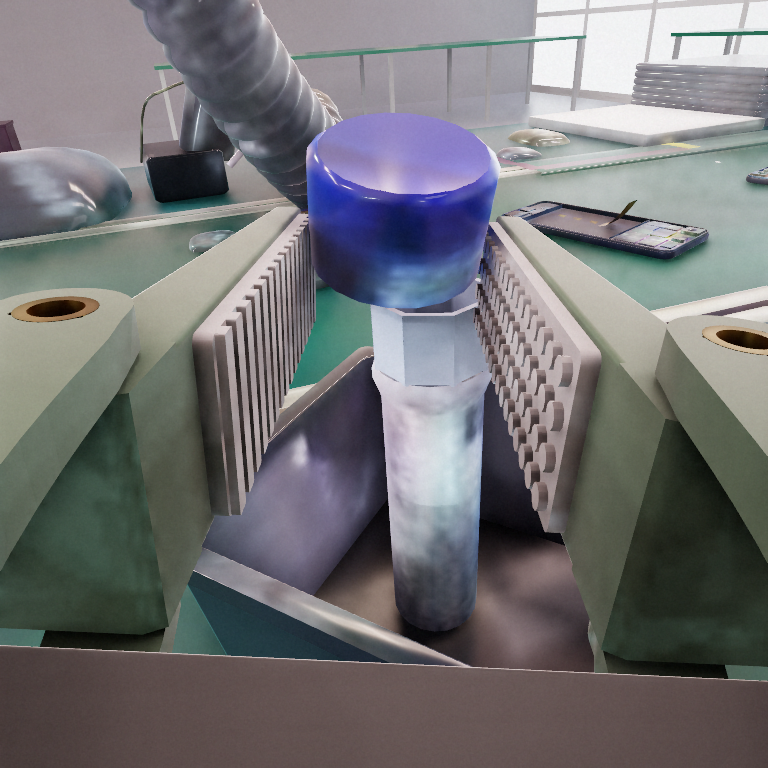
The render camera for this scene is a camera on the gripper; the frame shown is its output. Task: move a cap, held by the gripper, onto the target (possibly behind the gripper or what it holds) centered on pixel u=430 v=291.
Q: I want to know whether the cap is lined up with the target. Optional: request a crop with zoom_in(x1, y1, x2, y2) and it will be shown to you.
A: zoom_in(200, 50, 550, 400)
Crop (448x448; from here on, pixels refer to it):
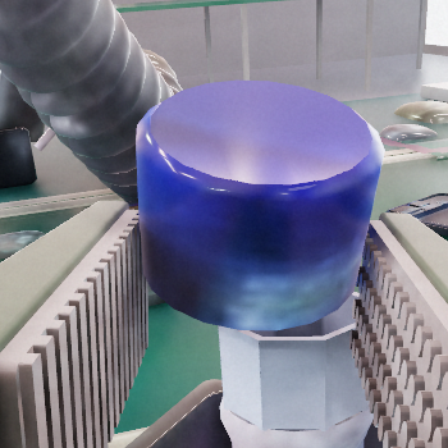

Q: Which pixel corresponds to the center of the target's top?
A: (295, 309)

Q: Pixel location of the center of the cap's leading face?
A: (250, 260)

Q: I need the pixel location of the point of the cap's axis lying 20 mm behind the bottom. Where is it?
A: (260, 138)

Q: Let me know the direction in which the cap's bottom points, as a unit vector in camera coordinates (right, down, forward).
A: [-0.06, 0.68, 0.73]

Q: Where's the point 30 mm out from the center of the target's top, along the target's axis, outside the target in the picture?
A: (292, 134)

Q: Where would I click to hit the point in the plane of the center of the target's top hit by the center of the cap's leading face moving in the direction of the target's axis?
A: (253, 340)

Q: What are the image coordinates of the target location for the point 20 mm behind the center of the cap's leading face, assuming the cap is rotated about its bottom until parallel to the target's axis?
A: (243, 125)

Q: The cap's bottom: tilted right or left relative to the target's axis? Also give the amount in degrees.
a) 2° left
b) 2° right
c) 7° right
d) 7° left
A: d

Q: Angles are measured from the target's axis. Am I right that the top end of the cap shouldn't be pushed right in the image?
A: Yes

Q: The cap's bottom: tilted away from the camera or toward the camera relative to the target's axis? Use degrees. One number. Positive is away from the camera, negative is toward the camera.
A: 16

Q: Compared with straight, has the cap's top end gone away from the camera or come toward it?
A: Toward

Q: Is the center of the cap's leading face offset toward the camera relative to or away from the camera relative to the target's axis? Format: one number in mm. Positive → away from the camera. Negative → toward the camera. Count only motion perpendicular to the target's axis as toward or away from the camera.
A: -13.2

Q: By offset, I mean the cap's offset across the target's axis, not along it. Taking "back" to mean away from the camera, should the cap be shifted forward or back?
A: back

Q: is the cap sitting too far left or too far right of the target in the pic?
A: too far left

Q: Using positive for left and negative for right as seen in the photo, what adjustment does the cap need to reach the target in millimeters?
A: -7.4 mm

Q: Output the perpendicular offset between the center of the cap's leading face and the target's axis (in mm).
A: 15.2 mm
